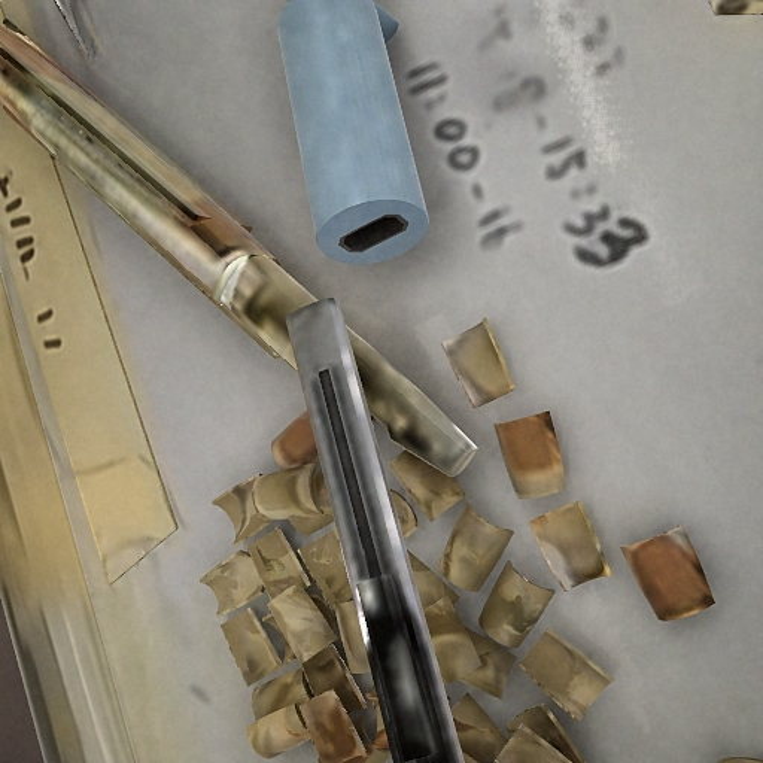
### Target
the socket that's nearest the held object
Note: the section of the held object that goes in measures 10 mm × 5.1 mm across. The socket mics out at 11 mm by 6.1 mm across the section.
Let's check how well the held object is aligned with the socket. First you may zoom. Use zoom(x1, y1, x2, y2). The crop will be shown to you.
zoom(130, 140, 470, 480)
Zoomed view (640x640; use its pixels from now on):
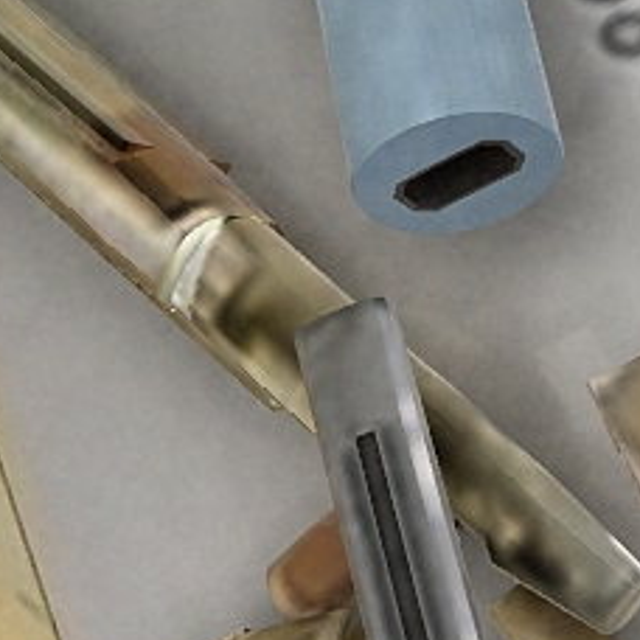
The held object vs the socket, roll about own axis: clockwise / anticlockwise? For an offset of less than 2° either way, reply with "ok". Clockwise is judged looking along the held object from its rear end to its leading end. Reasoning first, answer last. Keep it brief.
Across its leading end, its midline runs from (298, 339) to (390, 301)
Matched to the socket, that would run from (303, 342) to (385, 298)
So it's rolled about 11° clockwise
Answer: Clockwise
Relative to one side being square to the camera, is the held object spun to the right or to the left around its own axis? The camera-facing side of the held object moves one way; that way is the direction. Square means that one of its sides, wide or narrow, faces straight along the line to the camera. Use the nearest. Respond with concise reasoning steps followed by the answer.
Across its leading end, its midline runs from (298, 339) to (390, 301)
Square to the camera, that would run from (293, 333) to (393, 308)
So it's rolled about 17° to the left
Answer: Left
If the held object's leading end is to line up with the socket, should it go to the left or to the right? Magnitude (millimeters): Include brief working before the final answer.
Leading end at (343, 320), socket at (458, 176)
Gap along the axis ≈ 8.1 mm
Pushed straight in, it lands at (331, 249)
Its miss has a component of 139.0 px to the left
Scale that way ≈ 10.34 px/mm
Offset = 139.0 / 10.34 = 13.4 mm
Answer: 13.4 mm right
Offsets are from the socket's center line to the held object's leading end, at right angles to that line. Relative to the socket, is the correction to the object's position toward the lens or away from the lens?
Toward the lens
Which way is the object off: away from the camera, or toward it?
away
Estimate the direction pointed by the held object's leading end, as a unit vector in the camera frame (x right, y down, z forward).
[-0.25, -0.90, 0.36]
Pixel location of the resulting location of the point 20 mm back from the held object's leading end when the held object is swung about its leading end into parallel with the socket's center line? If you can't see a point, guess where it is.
(377, 509)
